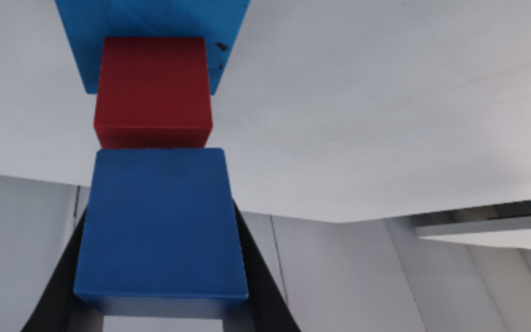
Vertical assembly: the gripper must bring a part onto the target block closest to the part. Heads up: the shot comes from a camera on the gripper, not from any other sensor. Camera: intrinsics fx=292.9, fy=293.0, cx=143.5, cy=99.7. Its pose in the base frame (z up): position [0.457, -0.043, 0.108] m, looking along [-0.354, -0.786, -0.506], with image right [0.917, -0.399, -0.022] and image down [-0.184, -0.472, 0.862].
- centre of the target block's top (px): (152,150)
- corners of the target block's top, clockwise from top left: (91,126), (214,128), (196,168), (107,166)
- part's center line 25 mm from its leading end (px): (161,287)
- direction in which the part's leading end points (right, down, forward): [0.03, -0.74, 0.67]
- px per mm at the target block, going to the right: 3.6
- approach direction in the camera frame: [0.02, -0.86, 0.51]
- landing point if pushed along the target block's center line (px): (160,150)

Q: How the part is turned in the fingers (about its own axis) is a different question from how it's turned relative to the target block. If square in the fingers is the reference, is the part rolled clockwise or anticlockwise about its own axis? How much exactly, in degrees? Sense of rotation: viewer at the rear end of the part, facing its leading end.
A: anticlockwise, 1°

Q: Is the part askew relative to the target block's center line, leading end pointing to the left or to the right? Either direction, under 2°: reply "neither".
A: neither

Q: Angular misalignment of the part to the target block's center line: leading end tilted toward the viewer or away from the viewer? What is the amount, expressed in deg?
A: away, 12°

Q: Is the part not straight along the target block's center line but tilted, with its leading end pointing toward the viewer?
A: no

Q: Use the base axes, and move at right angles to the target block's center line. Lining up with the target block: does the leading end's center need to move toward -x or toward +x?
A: -x

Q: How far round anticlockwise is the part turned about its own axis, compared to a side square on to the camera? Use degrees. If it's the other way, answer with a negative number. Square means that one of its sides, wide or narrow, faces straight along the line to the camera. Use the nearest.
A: +2

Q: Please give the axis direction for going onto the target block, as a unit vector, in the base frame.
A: [0.00, 0.00, -1.00]

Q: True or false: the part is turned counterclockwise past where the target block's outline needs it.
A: True

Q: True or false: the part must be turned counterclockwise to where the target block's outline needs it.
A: False

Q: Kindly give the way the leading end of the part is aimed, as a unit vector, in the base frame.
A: [-0.07, -0.19, -0.98]
